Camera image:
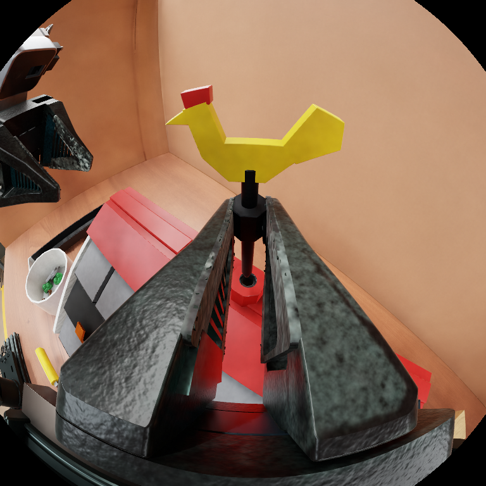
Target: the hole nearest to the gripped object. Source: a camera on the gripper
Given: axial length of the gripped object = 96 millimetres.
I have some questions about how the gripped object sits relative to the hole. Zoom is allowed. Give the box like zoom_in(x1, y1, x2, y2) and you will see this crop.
zoom_in(210, 200, 310, 300)
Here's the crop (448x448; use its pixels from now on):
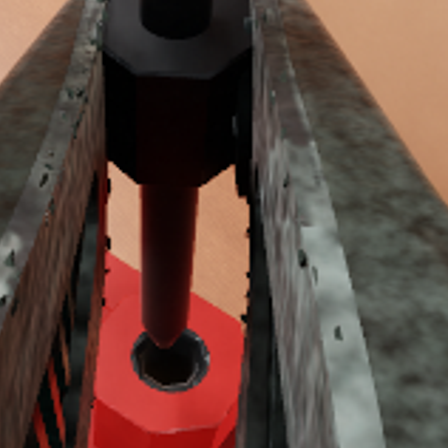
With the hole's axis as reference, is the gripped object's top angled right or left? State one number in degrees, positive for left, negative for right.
+4
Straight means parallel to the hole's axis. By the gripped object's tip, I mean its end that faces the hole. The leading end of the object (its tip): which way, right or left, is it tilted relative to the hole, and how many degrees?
Right, 4°
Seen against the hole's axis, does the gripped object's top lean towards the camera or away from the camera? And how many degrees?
towards, 1°
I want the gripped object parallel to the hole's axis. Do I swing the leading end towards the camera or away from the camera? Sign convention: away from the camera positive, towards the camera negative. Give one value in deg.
-1
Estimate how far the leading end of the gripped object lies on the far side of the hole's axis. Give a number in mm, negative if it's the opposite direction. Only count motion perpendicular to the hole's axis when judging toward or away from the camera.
-2.1
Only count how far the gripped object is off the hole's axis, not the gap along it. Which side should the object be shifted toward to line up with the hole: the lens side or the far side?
the far side
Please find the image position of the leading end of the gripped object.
(163, 340)
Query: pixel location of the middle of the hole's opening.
(170, 357)
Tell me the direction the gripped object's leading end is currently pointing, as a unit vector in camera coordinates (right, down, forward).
[0.00, 0.62, 0.78]
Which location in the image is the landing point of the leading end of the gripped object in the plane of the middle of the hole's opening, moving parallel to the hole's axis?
(158, 369)
